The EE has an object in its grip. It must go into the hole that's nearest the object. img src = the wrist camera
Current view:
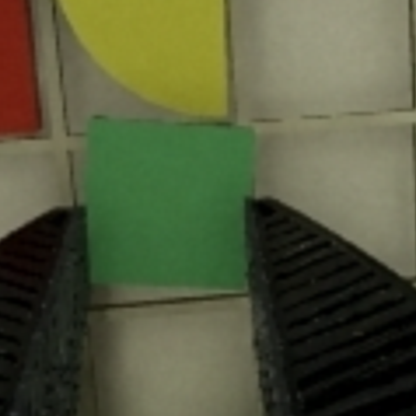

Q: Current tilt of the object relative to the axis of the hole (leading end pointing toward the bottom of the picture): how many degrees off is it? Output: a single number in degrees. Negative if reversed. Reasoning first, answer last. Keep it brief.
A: Leading end at (169, 201)
10 mm back along its center line: (166, 211)
If it were straight, that would be at (167, 213)
The difference has a component of 1.5 px toward the top of the picture
At about 6.39 px/mm, that's 1.5 / 6.39 = 0.2 mm
Its tail end leans asin(0.2 / 10) = 1° that way, so its leading end points toward the bottom of the picture
Answer: 1

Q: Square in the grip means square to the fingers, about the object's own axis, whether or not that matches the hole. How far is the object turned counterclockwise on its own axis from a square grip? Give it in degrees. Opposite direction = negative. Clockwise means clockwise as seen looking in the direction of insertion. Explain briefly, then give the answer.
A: Across its leading end, its midline runs from (88, 196) to (249, 206)
Square in the fingers, that would run from (88, 205) to (249, 197)
So it's rolled about 6° clockwise
Answer: -6

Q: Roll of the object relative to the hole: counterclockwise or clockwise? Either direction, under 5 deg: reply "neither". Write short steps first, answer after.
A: Across its leading end, its midline runs from (88, 196) to (249, 206)
Matched to the hole, that would run from (89, 207) to (249, 195)
So it's rolled about 8° clockwise
Answer: Clockwise

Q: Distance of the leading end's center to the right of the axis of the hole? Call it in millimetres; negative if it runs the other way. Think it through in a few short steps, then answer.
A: Leading end at (169, 201), hole at (160, 225)
Gap along the axis ≈ 2.0 mm
Pushed straight in, it lands at (170, 199)
Its miss has a component of 9.8 px right
Scale that way ≈ 6.01 px/mm
Offset = 9.8 / 6.01 = 1.6 mm
Answer: 1.6

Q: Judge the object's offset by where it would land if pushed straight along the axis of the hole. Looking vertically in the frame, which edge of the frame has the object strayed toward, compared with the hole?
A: The top edge

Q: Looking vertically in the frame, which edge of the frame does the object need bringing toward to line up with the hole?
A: The bottom edge

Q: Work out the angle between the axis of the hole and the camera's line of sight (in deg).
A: 12

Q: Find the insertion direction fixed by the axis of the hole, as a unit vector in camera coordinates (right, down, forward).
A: [-0.08, -0.18, 0.98]
